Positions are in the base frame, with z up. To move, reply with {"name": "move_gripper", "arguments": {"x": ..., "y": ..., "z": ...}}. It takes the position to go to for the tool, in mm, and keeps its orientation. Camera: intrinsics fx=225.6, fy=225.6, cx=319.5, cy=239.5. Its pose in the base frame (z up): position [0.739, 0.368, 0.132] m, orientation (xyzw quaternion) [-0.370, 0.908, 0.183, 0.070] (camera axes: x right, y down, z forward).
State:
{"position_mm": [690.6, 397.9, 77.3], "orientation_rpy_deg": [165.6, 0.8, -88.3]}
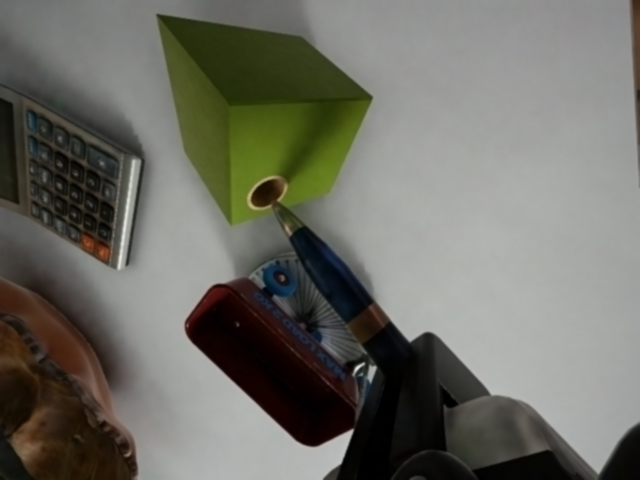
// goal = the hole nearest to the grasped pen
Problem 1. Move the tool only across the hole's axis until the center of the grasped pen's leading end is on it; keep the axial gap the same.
{"name": "move_gripper", "arguments": {"x": 691.1, "y": 396.9, "z": 78.5}}
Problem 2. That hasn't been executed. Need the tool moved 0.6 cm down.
{"name": "move_gripper", "arguments": {"x": 690.6, "y": 397.9, "z": 71.3}}
